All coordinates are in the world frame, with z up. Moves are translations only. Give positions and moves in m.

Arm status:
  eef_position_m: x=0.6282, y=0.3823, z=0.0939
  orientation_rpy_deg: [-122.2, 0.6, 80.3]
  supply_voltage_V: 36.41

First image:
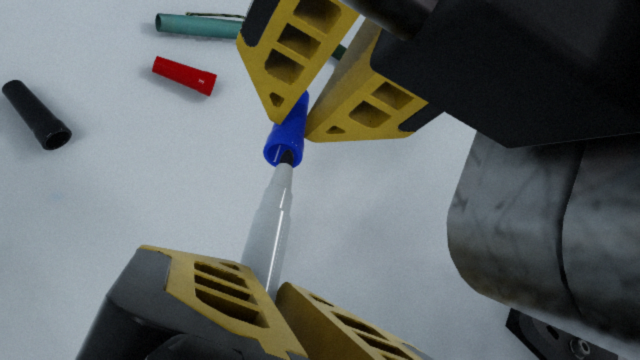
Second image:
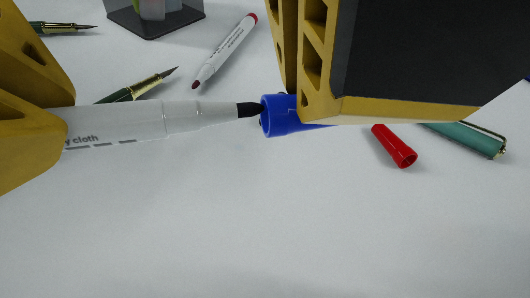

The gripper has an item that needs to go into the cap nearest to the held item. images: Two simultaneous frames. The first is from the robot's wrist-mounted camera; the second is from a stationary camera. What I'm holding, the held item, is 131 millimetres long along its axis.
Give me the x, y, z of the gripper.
x=0.6282, y=0.3823, z=0.0939
